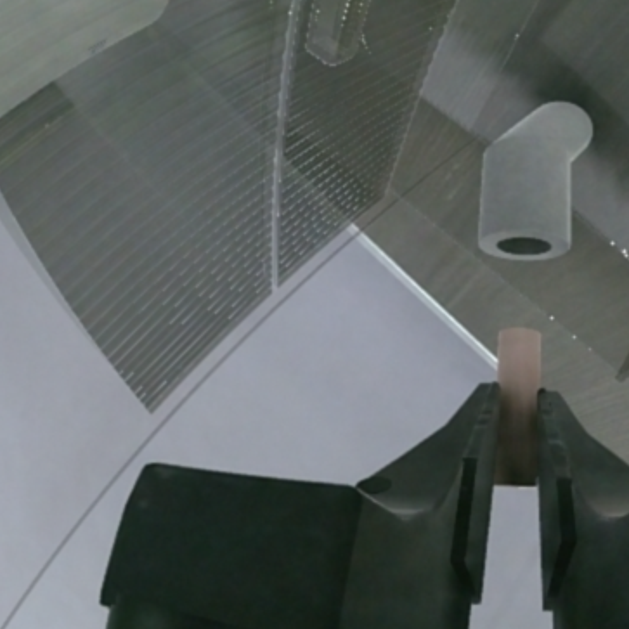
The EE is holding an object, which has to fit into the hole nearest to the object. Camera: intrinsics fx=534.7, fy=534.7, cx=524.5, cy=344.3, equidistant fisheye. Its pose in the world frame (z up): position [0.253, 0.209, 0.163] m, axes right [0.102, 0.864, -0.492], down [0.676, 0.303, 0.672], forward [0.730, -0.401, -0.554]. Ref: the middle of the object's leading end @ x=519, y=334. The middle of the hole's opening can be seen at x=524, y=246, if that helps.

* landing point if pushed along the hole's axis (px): x=522, y=246
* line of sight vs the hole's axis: 71.1°
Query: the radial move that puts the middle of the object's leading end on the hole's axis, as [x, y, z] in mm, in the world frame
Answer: [0.3, 0.3, -0.3]
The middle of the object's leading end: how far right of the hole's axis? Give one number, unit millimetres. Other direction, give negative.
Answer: -0.4
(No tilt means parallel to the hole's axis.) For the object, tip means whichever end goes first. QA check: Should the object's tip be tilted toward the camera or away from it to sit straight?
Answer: The tip should be tilted 8.1° toward the camera.
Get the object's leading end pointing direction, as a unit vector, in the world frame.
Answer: [-0.44, -0.38, -0.82]
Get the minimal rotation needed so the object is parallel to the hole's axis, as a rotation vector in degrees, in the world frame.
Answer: [1, 7, -4]
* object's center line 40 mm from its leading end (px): x=514, y=472
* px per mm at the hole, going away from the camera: 1.1
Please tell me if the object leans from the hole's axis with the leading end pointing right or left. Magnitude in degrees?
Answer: right, 0.3°
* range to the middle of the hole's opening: 16.3 cm
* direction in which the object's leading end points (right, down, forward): [0.03, -0.96, 0.28]
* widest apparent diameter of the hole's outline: 56 px
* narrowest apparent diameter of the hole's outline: 18 px
